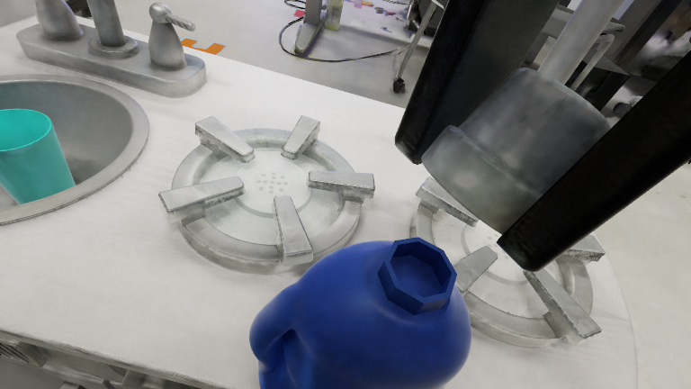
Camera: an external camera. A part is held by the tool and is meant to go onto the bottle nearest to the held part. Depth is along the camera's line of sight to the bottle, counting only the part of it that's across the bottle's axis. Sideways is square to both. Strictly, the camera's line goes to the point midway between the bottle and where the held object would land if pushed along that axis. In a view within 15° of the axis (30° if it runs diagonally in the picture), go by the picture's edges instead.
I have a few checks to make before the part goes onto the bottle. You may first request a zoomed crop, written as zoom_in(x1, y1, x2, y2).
zoom_in(290, 9, 670, 389)
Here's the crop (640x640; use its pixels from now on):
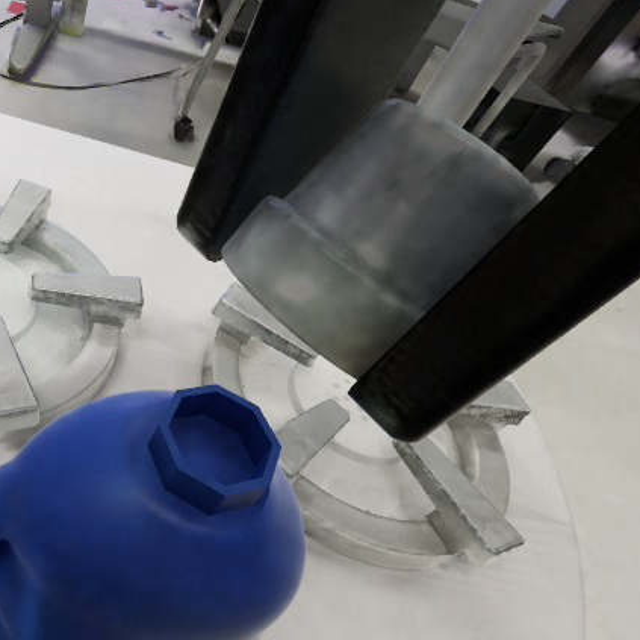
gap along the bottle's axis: 27 mm
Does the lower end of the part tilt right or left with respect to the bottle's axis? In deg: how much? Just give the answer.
left, 8.6°
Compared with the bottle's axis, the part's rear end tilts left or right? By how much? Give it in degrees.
right, 8.6°
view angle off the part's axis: 80.1°
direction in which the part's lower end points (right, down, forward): [-0.55, 0.74, 0.39]
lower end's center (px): [299, 316]
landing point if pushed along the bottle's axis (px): [218, 433]
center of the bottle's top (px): [221, 435]
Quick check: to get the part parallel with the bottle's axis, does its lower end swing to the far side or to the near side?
far side
